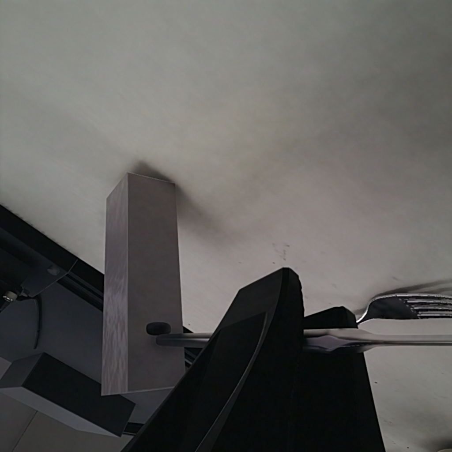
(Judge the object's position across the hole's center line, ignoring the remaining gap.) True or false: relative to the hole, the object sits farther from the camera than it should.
False

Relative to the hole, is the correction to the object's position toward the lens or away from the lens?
Away from the lens

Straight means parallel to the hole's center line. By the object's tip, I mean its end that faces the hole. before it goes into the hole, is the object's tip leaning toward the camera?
no

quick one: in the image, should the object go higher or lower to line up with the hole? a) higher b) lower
a

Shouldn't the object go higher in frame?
Yes

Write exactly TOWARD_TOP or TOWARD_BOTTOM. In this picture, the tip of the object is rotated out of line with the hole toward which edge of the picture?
TOWARD_TOP

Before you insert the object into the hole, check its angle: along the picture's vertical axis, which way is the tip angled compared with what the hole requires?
Up

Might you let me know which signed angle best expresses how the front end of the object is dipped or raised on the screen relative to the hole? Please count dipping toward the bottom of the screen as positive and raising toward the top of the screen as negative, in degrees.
-5°
